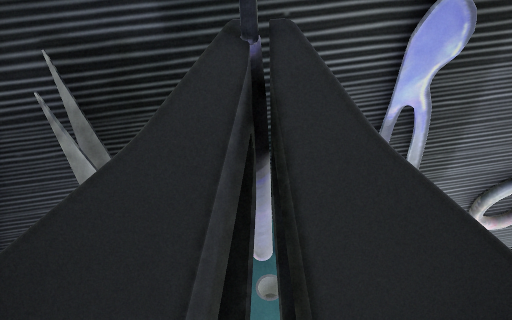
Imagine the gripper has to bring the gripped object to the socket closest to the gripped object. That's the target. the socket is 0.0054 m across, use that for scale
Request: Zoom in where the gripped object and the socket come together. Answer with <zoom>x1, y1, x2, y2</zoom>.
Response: <zoom>160, 110, 370, 320</zoom>
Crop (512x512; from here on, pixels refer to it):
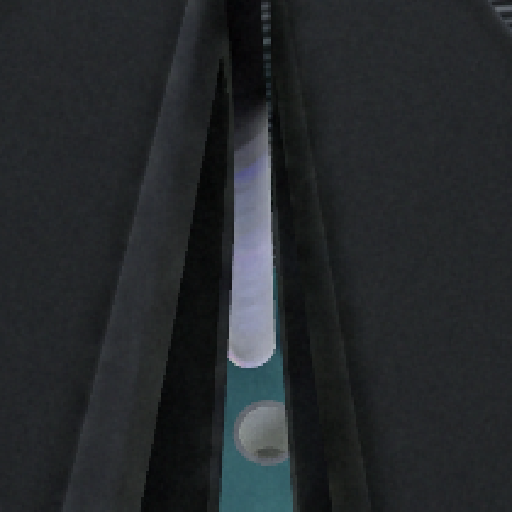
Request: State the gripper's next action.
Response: Shift the gripped object 1.2 mm right and 2.0 mm to the far side. Then push it straight in.
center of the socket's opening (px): (267, 432)
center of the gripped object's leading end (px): (249, 347)
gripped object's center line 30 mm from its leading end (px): (236, 131)
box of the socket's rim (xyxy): [239, 406, 295, 458]
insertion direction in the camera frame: [0.04, 0.61, 0.79]
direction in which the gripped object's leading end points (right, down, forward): [0.04, 0.60, 0.80]
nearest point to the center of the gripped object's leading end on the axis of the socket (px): (261, 324)
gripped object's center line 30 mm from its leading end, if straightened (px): (234, 128)
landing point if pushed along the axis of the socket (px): (256, 452)
